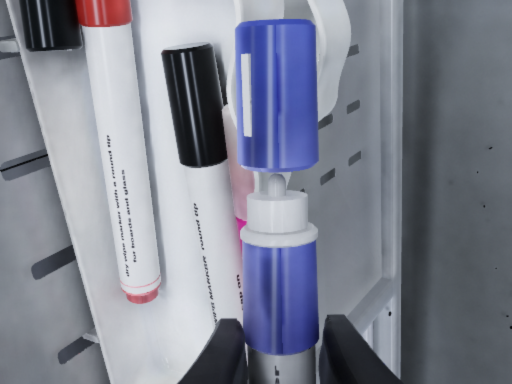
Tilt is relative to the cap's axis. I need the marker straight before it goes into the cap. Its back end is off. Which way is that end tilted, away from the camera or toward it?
Toward the camera.

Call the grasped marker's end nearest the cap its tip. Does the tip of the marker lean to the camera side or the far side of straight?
It leans to the far side, by 4°.
